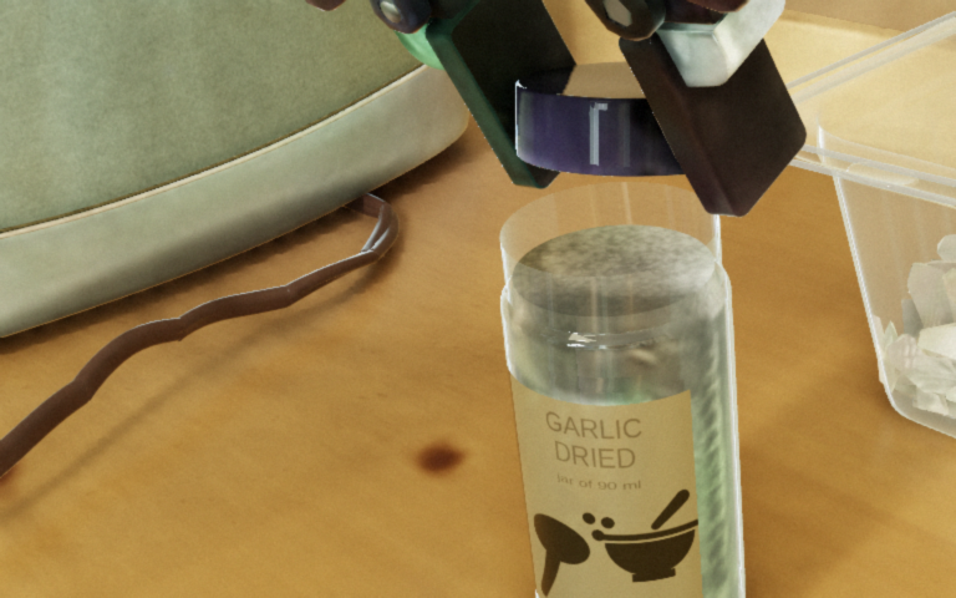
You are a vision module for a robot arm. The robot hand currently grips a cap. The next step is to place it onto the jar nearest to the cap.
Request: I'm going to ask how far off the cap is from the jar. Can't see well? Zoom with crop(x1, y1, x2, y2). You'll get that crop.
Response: crop(400, 0, 930, 530)
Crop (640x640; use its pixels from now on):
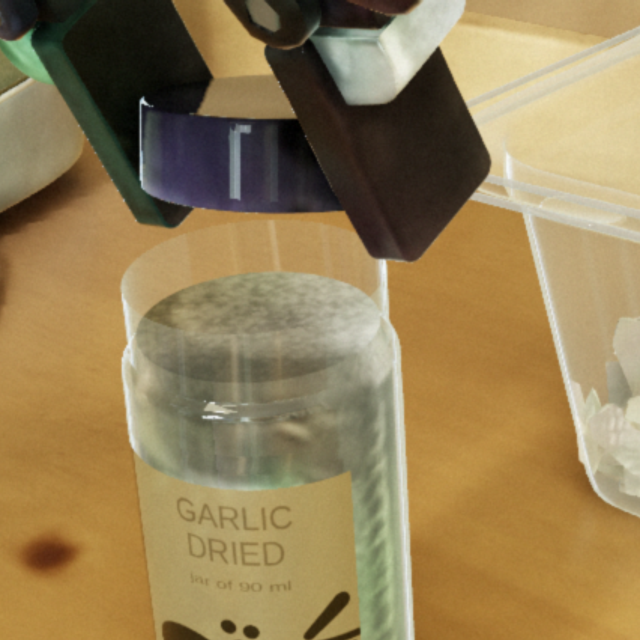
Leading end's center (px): (291, 181)
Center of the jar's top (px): (257, 324)
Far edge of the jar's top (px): (254, 272)
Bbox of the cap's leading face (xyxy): [141, 154, 443, 213]
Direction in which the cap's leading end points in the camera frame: [0.03, 0.96, 0.29]
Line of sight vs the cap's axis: 79°
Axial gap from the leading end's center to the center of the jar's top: 19.2 mm
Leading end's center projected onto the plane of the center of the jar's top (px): (299, 298)

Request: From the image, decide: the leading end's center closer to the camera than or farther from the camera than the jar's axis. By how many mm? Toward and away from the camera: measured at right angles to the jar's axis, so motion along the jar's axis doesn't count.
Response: Farther, 7.6 mm

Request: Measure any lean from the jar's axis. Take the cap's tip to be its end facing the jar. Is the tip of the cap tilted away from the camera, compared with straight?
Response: No

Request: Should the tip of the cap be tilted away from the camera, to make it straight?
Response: Yes

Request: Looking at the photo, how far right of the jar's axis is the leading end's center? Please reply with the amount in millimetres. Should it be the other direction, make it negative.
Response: +6.7
